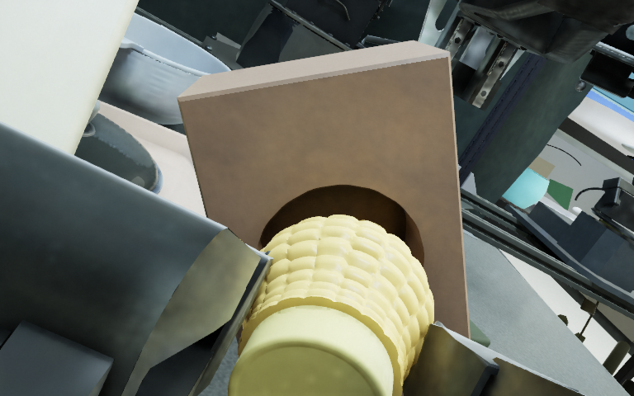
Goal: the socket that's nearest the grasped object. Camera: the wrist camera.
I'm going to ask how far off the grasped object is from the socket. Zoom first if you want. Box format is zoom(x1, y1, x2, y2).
zoom(200, 76, 520, 396)
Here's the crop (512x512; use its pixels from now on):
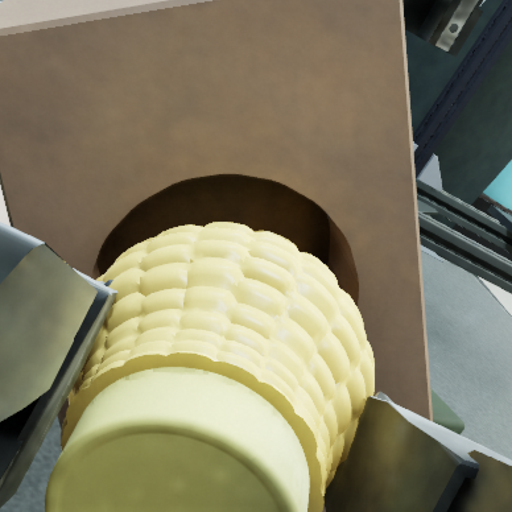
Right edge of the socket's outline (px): (359, 279)
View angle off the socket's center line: 27.4°
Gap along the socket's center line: 14 mm
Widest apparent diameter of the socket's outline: 272 px
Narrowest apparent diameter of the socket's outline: 242 px
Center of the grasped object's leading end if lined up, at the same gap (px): (233, 349)
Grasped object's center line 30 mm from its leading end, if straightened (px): (250, 496)
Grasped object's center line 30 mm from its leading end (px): (182, 492)
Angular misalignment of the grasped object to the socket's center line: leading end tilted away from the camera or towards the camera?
Away
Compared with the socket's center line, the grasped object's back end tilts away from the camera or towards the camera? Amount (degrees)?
Towards, 2.7°
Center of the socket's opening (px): (224, 303)
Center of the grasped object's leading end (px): (225, 350)
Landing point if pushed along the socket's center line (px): (217, 303)
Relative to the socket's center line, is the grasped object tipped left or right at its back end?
Left
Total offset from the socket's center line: 1 mm
